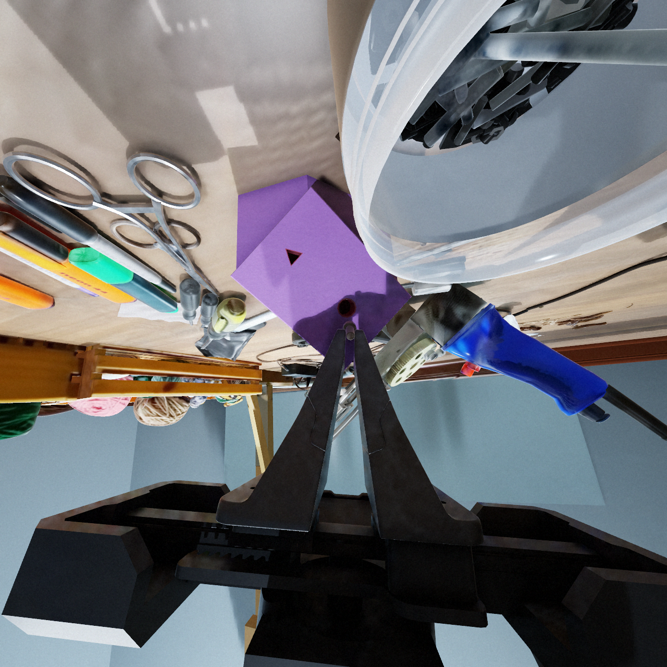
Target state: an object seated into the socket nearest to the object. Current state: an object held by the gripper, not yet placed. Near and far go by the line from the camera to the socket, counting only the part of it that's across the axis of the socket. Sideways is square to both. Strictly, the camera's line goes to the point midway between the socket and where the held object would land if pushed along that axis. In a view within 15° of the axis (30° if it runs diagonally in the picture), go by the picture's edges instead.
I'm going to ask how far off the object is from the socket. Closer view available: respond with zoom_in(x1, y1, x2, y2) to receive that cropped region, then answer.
zoom_in(290, 260, 390, 360)
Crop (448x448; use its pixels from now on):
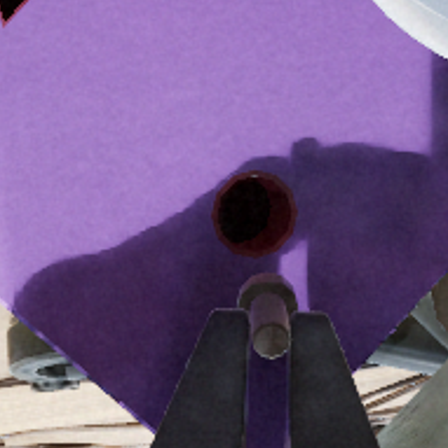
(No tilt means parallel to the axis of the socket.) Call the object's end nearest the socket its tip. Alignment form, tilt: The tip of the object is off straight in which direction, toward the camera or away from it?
The tip is off straight by 9° away from the camera.
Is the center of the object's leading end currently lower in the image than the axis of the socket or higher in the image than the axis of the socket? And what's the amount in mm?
8.6 mm lower
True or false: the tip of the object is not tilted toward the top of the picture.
False
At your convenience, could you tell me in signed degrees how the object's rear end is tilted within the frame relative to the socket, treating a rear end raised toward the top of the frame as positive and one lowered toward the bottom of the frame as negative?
-11°
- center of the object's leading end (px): (266, 299)
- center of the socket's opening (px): (254, 214)
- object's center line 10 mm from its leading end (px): (269, 323)
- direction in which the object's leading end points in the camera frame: [0.03, -0.28, 0.96]
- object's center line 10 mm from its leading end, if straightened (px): (291, 313)
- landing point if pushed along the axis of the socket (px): (244, 286)
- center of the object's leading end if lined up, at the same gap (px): (277, 221)
